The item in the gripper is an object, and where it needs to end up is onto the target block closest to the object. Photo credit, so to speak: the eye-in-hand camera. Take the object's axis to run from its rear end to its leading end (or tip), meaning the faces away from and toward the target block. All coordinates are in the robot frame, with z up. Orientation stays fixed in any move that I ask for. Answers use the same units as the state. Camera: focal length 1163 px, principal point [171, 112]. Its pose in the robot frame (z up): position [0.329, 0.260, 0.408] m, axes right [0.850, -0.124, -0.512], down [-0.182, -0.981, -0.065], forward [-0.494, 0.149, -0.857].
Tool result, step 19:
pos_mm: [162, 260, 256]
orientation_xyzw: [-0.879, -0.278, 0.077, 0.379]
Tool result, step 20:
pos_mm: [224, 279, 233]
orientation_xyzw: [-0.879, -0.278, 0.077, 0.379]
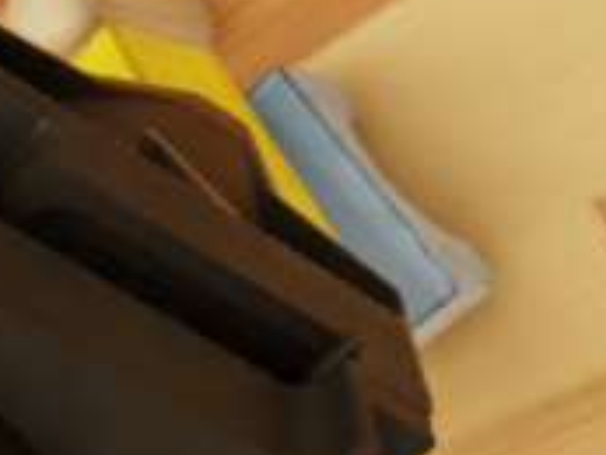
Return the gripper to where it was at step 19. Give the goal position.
[162, 260, 256]

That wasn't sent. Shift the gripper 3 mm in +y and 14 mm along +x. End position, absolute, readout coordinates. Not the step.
[238, 282, 233]

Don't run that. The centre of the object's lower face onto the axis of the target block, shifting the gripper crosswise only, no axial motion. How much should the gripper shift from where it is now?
[0, 0, 0]
